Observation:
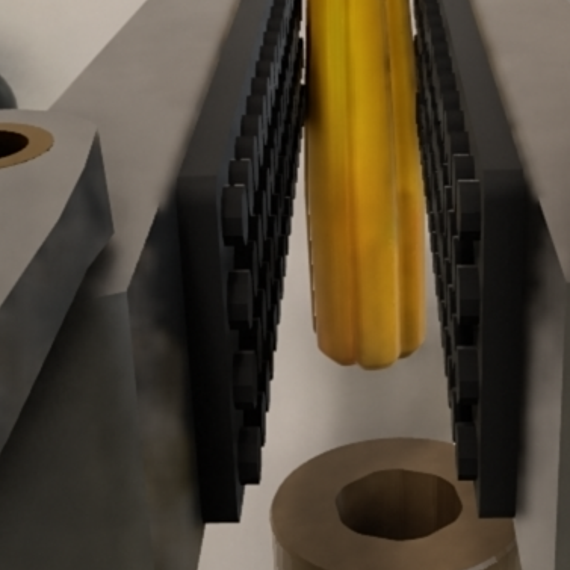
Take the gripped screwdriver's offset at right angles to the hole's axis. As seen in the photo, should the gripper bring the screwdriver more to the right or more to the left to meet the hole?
It should bring it more to the right.
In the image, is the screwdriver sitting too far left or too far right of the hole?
Left
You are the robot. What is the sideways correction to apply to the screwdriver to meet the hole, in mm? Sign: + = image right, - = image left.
+2.8 mm
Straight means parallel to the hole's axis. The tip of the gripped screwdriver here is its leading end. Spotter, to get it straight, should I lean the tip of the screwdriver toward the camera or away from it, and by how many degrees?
Toward the camera, 10°
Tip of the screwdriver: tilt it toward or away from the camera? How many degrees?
Toward, 10°
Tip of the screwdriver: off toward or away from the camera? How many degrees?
Away, 10°
